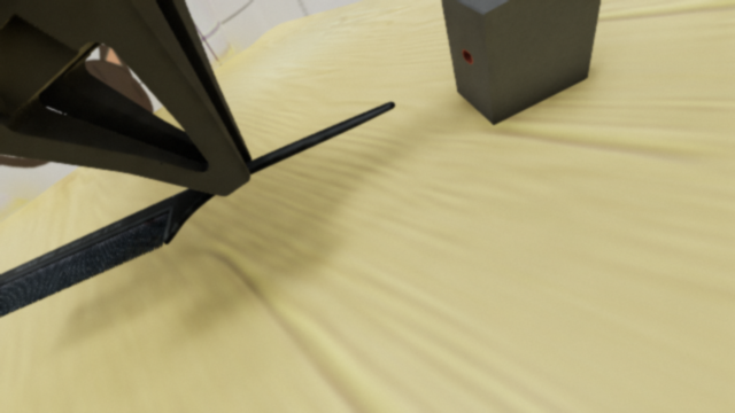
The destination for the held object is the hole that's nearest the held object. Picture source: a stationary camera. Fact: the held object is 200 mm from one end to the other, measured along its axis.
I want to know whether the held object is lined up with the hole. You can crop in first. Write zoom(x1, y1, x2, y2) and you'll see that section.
zoom(300, 0, 540, 240)
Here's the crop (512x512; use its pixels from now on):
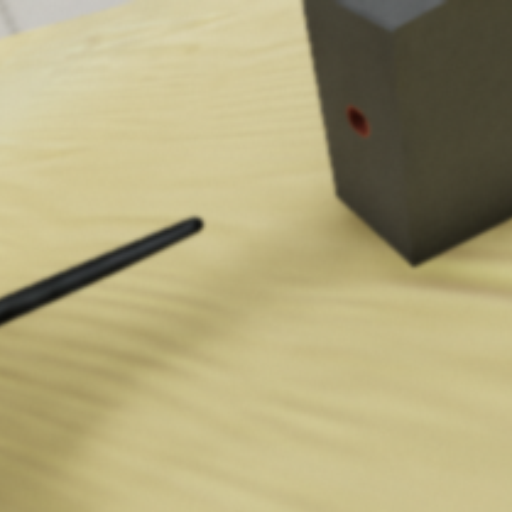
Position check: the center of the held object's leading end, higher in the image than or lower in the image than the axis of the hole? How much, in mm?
Lower, 2.9 mm
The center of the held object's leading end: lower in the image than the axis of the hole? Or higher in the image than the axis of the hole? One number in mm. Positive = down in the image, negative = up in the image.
2.9
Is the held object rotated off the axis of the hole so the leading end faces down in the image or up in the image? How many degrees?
Down, 4.0 degrees
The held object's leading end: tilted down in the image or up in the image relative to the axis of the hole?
Down
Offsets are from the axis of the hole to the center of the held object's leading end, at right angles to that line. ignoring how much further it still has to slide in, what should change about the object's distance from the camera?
make it farther
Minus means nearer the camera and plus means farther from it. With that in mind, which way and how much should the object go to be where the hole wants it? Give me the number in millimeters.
+3.4 mm
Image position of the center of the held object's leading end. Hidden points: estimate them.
(202, 221)
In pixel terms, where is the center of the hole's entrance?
(357, 121)
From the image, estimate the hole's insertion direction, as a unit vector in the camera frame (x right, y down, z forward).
[0.89, -0.45, -0.08]
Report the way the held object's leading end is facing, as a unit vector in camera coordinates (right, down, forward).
[0.92, -0.38, -0.08]
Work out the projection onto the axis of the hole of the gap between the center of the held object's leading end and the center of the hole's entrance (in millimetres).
34.5 mm
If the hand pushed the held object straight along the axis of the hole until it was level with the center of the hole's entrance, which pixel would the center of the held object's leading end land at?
(370, 133)
